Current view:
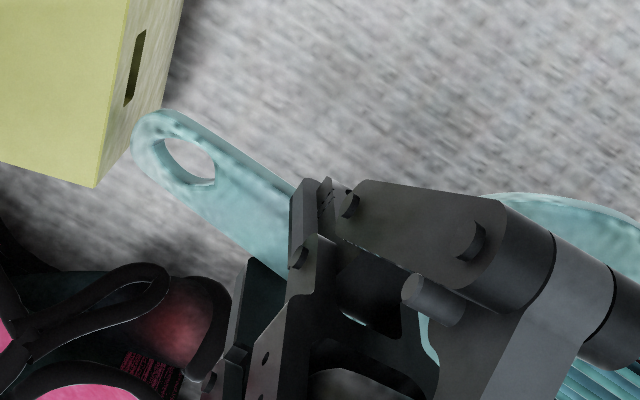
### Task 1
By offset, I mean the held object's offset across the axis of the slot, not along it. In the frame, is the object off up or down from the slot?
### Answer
down
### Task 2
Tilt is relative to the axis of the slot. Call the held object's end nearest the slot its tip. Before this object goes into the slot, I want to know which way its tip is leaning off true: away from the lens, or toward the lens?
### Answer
Away from the lens
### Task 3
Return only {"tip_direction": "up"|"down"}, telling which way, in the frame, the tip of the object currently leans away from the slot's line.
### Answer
{"tip_direction": "up"}
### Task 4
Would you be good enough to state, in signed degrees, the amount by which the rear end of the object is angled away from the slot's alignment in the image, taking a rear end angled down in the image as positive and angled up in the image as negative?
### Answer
+18°
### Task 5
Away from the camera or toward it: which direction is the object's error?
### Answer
Away from the camera.
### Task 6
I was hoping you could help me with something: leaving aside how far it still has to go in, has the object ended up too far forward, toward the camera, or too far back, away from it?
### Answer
back
